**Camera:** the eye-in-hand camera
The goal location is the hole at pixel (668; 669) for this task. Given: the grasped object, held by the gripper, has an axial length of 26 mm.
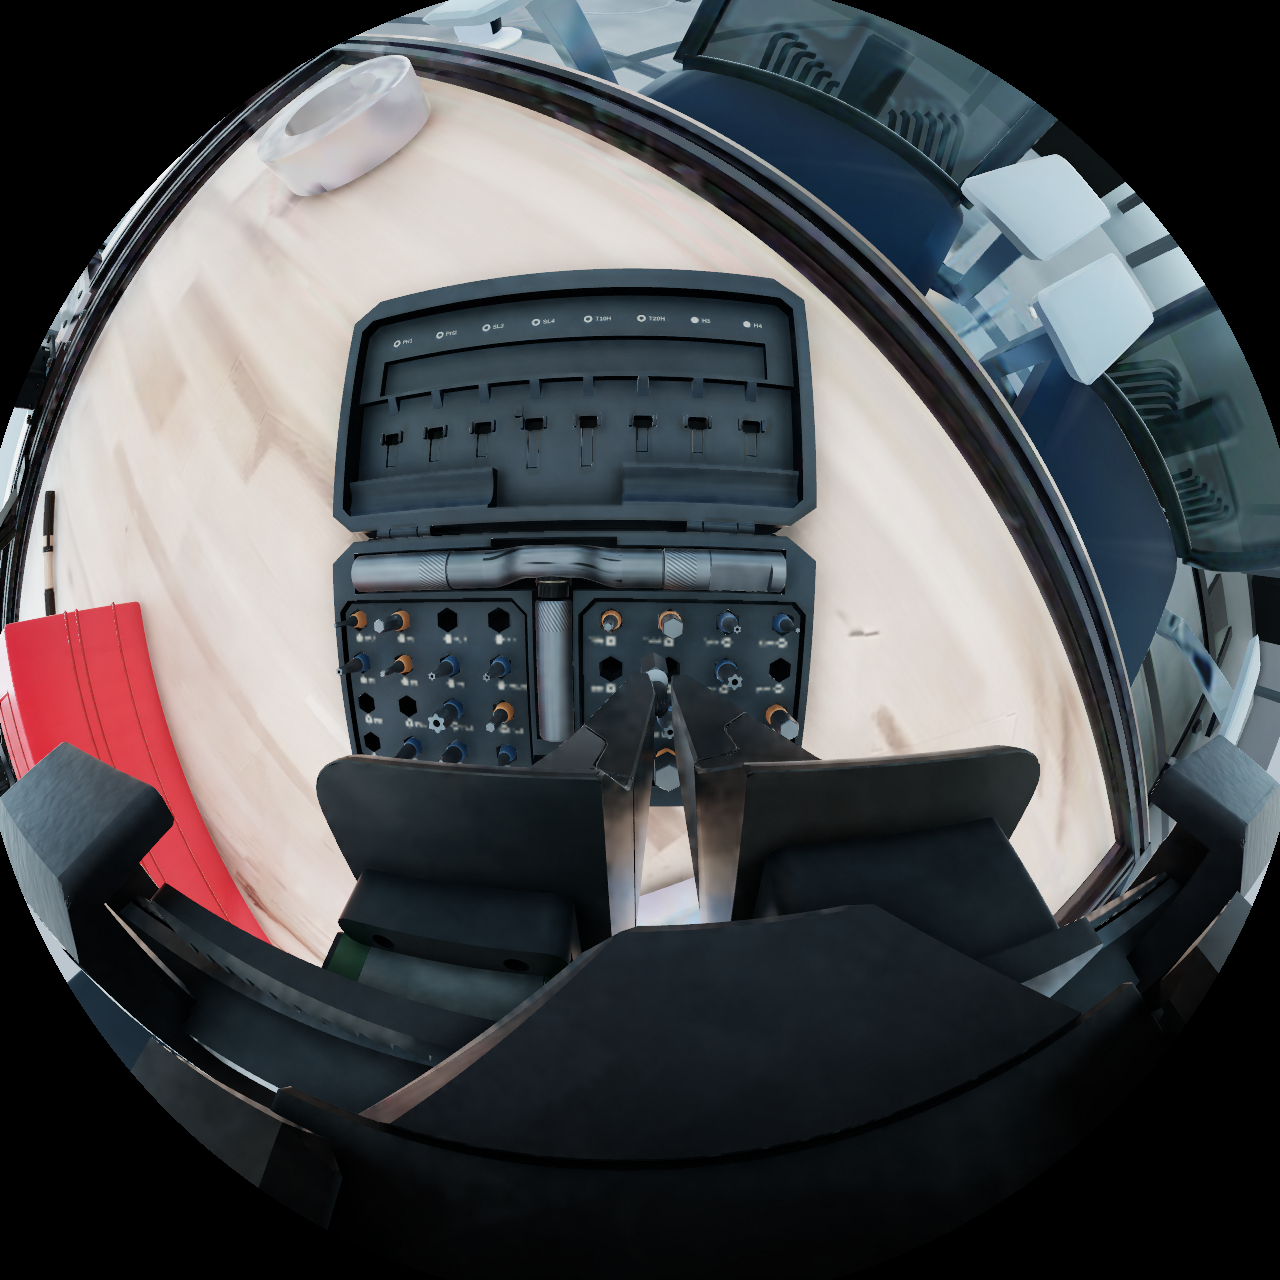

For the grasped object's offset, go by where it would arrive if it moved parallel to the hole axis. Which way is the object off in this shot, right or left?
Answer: It's off to the left.
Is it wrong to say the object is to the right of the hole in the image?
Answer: Yes
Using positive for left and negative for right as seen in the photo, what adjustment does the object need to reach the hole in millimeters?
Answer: -5.6 mm
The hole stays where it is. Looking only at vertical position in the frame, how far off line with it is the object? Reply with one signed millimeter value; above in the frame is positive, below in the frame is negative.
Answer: +6.6 mm
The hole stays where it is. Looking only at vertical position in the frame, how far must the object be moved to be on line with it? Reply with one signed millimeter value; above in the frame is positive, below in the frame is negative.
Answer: -6.6 mm
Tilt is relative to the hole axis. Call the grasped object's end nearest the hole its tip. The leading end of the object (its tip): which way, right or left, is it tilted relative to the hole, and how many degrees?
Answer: Left, 2°
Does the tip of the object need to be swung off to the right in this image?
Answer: Yes.
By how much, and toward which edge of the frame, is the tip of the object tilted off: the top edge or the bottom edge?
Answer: 12° toward the top edge
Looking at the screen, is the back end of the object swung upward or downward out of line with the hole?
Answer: downward
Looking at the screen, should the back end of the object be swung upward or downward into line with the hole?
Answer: upward
